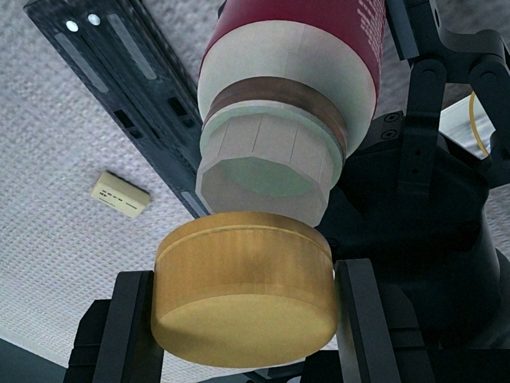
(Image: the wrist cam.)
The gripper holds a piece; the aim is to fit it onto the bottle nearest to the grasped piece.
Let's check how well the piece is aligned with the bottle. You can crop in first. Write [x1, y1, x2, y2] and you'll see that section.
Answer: [80, 73, 390, 383]
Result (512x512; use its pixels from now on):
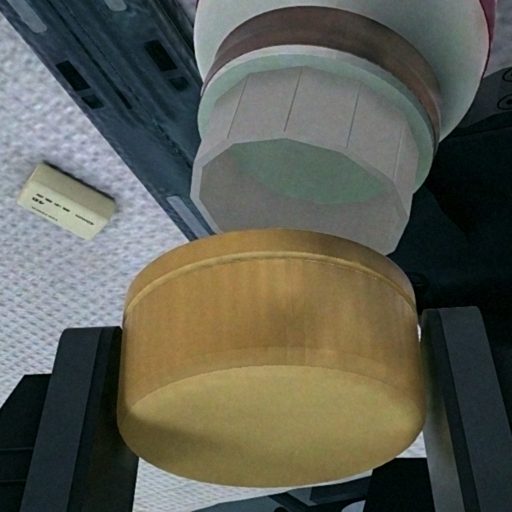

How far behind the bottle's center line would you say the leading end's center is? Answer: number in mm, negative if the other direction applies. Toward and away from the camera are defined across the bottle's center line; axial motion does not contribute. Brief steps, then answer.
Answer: Leading end at [270, 311], bottle at [296, 208]
Gap along the axis ≈ 19.1 mm
Pushed straight on, it lands at [297, 205]
Its miss has a component of 3.1 px toward the viewer
Scale that way ≈ 3.96 px/mm
Offset = 3.1 / 3.96 = 0.8 mm
=> -0.8

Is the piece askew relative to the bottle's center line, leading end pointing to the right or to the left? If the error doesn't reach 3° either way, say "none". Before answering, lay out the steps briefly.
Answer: Leading end at [270, 311]
10 mm back along its center line: [271, 377]
If it were straight, that would be at [253, 375]
The difference has a component of 17.8 px to the right
At about 7.62 px/mm, that's 17.8 / 7.62 = 2.3 mm
Its back end leans asin(2.3 / 10) = 13° that way, so its leading end points to the left
=> Left

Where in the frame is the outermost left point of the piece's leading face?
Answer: [124, 304]

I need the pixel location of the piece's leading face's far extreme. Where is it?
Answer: [254, 376]

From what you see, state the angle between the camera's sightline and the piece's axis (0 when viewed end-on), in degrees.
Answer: 60

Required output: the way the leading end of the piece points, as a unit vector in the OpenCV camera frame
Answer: [-0.03, -0.79, 0.61]

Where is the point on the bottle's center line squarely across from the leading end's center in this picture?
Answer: [268, 313]
